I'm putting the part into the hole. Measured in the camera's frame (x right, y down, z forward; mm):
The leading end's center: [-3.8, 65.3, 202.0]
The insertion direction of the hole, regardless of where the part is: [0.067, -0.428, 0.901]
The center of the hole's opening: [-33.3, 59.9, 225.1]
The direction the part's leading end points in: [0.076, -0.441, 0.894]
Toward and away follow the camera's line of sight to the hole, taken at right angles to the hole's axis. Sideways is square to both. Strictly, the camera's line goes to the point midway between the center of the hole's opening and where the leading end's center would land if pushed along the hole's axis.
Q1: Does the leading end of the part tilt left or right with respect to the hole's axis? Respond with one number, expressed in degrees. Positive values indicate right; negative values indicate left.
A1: 0
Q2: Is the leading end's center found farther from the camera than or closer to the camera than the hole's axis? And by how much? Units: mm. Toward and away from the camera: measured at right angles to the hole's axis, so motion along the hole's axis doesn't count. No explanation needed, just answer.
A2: 11.0 mm closer
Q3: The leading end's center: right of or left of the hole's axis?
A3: right
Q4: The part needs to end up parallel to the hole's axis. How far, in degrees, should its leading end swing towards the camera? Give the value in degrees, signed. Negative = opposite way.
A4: -1
